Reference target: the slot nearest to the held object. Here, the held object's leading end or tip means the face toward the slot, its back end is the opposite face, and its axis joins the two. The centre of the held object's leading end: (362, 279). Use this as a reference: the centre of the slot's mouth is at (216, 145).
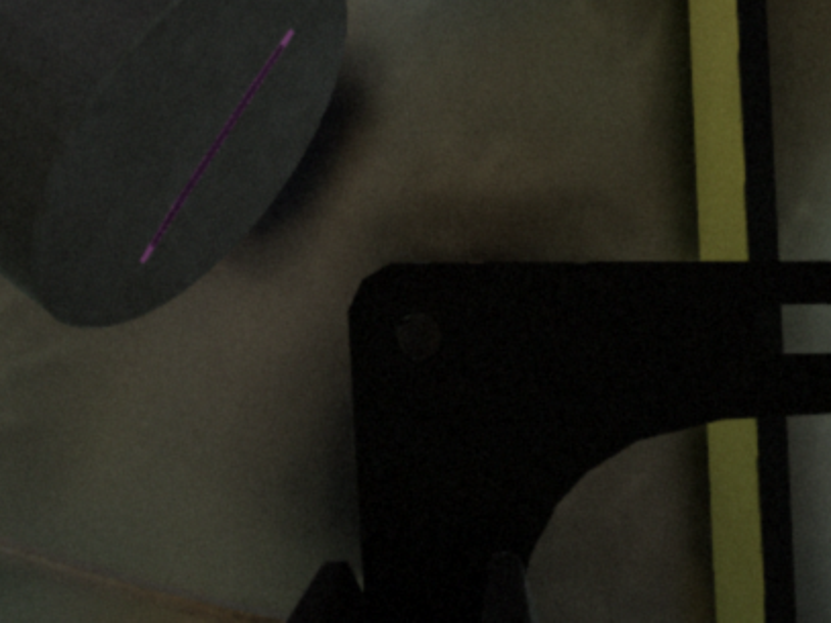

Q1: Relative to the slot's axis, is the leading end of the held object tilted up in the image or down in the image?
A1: up
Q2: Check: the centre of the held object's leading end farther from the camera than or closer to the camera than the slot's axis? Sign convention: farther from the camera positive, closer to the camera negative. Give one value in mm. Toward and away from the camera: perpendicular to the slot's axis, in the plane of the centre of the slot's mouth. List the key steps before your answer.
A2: Leading end at (362, 279), slot at (216, 145)
Gap along the axis ≈ 30.2 mm
Pushed straight in, it lands at (204, 170)
Its miss has a component of 4.6 px farther from the camera
Scale that way ≈ 2.94 px/mm
Offset = 4.6 / 2.94 = 1.6 mm
Final answer: 1.6
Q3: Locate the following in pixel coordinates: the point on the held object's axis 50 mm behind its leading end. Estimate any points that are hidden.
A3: (632, 547)
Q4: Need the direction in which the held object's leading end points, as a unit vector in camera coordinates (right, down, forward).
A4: [-0.72, -0.65, 0.25]
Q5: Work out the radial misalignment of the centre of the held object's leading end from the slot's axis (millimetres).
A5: 4.4 mm
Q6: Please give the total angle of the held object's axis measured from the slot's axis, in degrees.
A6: 10°
